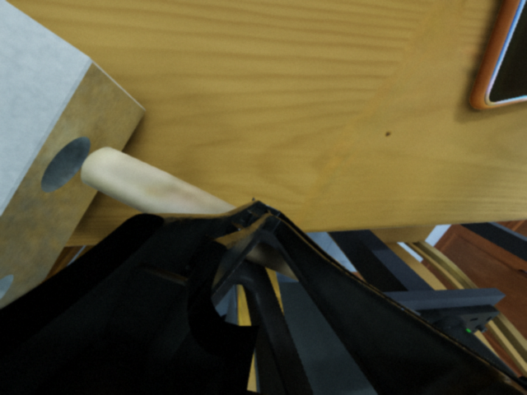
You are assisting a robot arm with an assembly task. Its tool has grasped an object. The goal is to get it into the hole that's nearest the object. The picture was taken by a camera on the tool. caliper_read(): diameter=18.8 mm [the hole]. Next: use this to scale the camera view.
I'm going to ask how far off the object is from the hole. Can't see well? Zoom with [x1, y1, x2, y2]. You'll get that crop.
[0, 10, 270, 280]
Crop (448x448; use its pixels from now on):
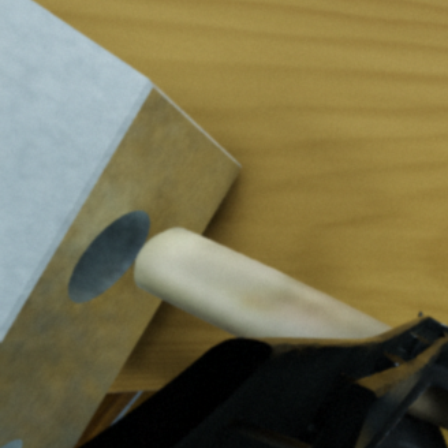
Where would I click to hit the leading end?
(154, 253)
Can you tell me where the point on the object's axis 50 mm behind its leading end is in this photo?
(388, 364)
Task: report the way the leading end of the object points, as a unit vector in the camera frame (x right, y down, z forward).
[-0.85, -0.46, -0.24]
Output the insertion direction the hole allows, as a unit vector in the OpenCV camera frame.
[-0.77, -0.47, -0.43]
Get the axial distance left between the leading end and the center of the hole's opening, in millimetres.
3.9 mm
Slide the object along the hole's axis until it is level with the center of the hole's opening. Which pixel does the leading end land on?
(129, 242)
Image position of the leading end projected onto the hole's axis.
(139, 267)
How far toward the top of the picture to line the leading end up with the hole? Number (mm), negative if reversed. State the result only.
-3.4
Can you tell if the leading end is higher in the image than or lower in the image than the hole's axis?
higher
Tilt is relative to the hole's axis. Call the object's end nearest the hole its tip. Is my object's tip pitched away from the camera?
Yes.
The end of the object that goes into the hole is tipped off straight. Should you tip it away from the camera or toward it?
toward
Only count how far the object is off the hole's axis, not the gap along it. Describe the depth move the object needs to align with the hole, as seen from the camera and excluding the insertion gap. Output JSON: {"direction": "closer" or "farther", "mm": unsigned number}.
{"direction": "closer", "mm": 2.0}
